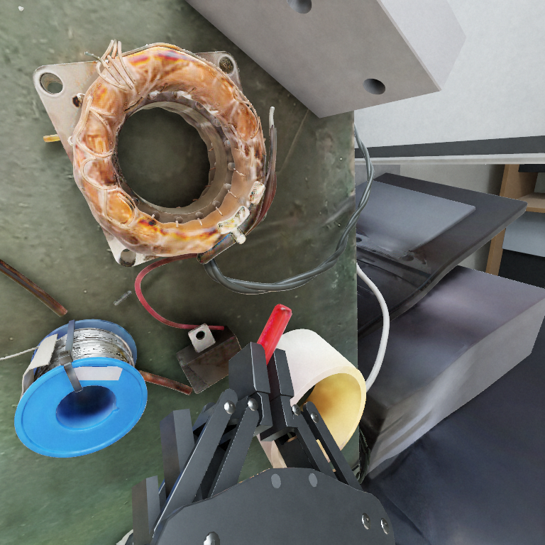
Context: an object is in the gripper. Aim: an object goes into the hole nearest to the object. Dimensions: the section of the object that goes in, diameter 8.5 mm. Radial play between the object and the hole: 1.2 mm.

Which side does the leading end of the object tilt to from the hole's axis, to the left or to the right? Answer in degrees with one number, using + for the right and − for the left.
1
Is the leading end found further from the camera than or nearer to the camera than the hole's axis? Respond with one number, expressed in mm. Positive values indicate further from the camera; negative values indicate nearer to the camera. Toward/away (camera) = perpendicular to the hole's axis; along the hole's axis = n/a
-14.1
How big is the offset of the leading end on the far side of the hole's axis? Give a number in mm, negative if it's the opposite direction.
-14.1
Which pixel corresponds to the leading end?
(284, 307)
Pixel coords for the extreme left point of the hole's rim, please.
(363, 82)
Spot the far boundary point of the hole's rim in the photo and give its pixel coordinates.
(371, 93)
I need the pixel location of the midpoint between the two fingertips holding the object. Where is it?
(257, 353)
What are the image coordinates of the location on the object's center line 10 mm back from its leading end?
(275, 327)
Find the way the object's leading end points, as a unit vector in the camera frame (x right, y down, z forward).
[0.43, -0.90, -0.07]
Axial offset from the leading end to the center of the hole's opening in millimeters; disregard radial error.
108.8 mm
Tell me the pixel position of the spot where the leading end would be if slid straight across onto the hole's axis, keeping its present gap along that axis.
(277, 298)
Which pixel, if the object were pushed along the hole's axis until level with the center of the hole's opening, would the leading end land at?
(393, 71)
